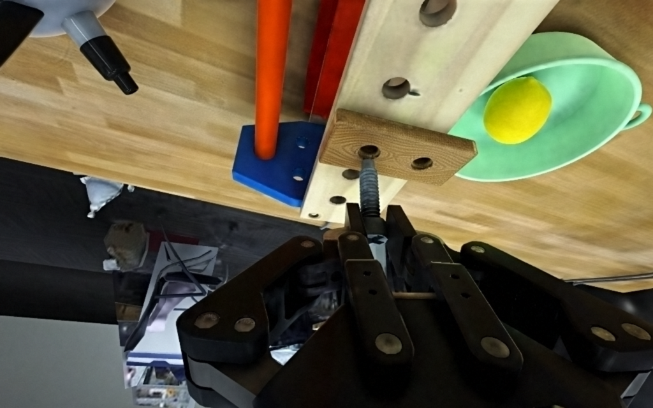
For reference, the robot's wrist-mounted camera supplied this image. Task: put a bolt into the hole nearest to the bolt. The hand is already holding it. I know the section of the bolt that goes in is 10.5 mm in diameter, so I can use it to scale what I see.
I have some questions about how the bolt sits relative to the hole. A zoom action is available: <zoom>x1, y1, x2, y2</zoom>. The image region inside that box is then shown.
<zoom>310, 130, 410, 230</zoom>
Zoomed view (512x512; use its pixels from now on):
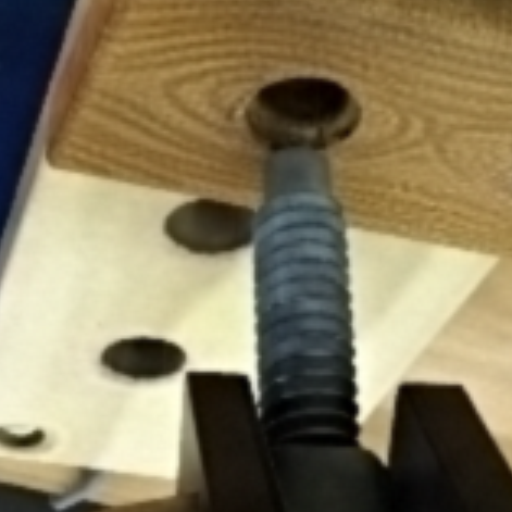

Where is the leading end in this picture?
(295, 164)

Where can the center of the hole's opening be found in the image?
(301, 115)

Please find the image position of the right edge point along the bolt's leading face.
(330, 162)

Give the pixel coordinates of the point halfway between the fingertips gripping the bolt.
(313, 463)

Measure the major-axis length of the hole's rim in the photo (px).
112

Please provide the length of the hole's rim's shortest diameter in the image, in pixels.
69

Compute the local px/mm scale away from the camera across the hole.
5.3

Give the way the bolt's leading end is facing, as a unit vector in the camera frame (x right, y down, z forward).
[0.02, -0.88, 0.48]

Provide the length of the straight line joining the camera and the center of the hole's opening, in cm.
19.1 cm

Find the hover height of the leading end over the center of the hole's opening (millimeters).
2

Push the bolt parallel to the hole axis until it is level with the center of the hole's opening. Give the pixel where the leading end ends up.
(295, 151)

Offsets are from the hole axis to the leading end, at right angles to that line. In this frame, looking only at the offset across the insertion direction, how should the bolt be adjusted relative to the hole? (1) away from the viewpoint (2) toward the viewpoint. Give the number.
2

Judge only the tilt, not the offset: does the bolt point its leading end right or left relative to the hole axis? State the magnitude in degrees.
1° left

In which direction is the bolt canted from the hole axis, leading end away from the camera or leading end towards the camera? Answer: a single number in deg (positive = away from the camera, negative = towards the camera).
0
